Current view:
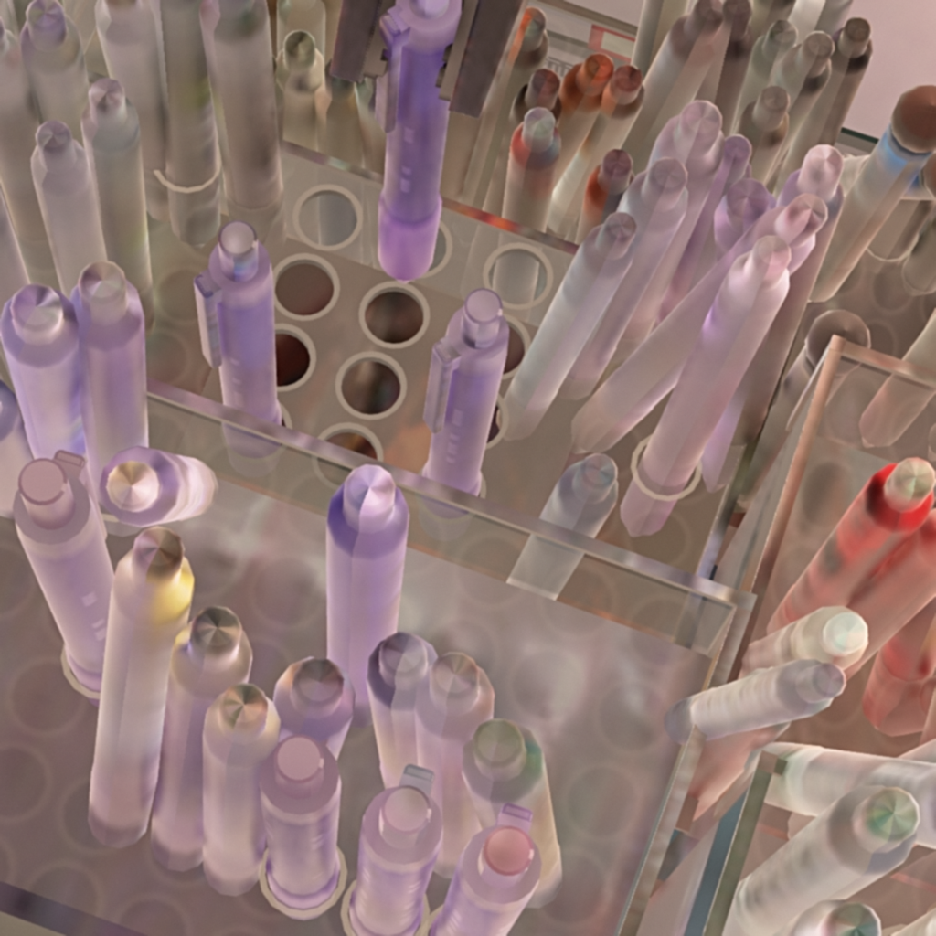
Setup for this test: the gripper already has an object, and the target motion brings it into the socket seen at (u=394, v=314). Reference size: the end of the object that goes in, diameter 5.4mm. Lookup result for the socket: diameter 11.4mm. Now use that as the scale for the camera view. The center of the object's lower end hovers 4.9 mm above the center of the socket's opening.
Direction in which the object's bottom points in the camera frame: [-0.05, 0.25, 0.97]
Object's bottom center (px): [403, 281]
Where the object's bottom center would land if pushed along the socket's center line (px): [402, 289]
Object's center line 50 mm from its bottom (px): [411, 192]

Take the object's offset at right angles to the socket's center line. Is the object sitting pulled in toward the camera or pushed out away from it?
Pushed out away from the camera, 5 mm.

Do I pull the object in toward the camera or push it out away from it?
Pull it in toward the camera, 5 mm.
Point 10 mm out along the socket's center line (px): [395, 298]
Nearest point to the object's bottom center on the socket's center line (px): [394, 306]

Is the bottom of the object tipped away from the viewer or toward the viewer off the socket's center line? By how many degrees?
0°

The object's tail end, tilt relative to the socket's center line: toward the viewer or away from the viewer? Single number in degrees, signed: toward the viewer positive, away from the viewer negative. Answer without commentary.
0
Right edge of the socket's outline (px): [424, 317]
